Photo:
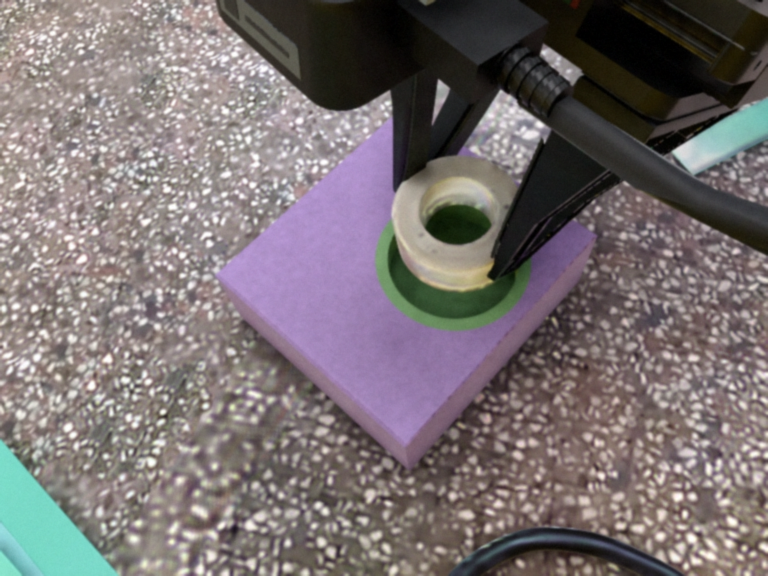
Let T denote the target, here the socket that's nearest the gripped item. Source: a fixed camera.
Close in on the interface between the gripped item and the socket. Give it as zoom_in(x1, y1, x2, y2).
zoom_in(330, 110, 600, 380)
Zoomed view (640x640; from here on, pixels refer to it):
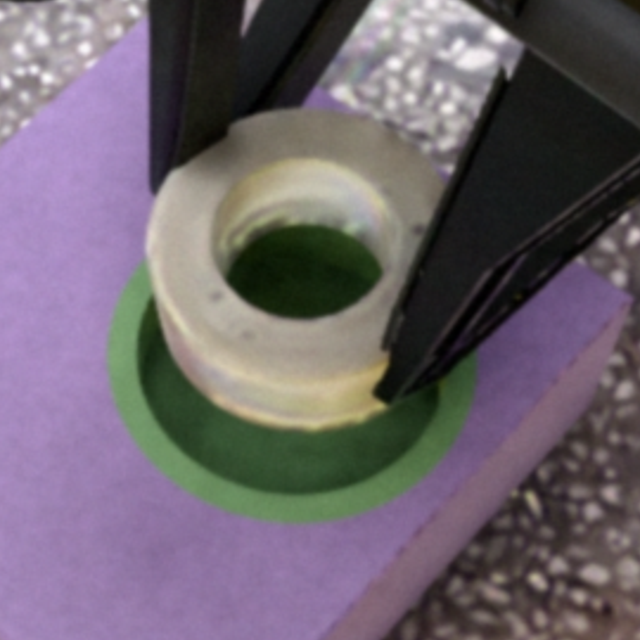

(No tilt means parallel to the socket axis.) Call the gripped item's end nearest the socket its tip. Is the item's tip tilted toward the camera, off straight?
No.

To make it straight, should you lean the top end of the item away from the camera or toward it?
away

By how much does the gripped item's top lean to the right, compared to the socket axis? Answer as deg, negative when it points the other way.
-3

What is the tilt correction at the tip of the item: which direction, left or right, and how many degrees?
Left, 3°

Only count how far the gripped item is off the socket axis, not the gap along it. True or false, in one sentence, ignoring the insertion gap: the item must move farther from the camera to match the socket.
False, it must not move farther from the camera.

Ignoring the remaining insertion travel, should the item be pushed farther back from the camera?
No.

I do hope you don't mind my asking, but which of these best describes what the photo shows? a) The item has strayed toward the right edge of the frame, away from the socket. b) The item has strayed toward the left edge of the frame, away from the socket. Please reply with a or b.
a

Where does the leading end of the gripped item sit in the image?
(305, 299)

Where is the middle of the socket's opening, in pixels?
(290, 351)

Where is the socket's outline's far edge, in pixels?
(297, 219)

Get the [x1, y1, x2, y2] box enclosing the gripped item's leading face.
[161, 173, 452, 433]

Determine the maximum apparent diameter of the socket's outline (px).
311 px

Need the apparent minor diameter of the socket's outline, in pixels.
273 px

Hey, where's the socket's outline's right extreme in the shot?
(449, 358)

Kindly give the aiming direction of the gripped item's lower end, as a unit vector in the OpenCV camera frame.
[0.12, 0.40, 0.91]

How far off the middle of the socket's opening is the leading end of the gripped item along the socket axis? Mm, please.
3.1 mm

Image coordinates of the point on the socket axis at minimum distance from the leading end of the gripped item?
(291, 341)

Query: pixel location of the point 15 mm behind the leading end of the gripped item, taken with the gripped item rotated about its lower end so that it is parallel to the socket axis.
(308, 242)

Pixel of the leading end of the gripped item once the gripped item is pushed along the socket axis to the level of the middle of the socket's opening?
(304, 309)
